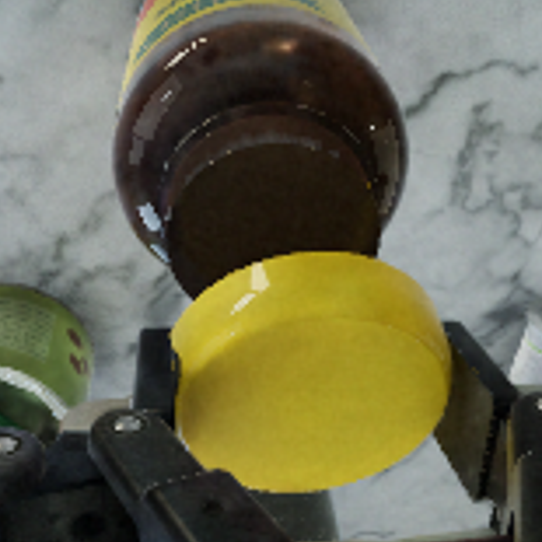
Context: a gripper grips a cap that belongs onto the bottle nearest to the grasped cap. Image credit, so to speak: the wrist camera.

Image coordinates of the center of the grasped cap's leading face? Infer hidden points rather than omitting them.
[304, 359]

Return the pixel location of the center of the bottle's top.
[274, 242]

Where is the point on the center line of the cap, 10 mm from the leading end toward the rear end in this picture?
[311, 396]

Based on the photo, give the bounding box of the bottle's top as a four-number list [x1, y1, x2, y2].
[164, 142, 381, 330]

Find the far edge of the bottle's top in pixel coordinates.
[289, 328]

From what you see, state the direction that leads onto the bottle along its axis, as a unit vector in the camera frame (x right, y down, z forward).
[0.00, -0.52, 0.85]

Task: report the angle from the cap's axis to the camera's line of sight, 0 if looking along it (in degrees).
47.7

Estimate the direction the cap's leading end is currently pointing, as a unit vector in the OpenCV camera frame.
[-0.03, -0.62, 0.78]

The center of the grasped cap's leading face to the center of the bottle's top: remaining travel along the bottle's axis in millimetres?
30 mm

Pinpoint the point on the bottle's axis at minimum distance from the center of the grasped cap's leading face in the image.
[287, 324]

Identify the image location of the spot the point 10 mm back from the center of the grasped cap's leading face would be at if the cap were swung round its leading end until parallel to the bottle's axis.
[310, 392]

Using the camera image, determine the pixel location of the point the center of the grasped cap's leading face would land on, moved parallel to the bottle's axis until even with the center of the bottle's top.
[290, 275]

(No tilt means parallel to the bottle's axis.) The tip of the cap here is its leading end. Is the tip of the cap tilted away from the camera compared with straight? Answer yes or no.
no

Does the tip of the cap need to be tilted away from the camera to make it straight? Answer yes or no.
yes

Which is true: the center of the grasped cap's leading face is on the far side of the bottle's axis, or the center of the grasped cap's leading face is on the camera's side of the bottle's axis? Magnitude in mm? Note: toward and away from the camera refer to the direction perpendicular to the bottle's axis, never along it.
9 mm to the far side

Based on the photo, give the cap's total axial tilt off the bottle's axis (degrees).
7.5
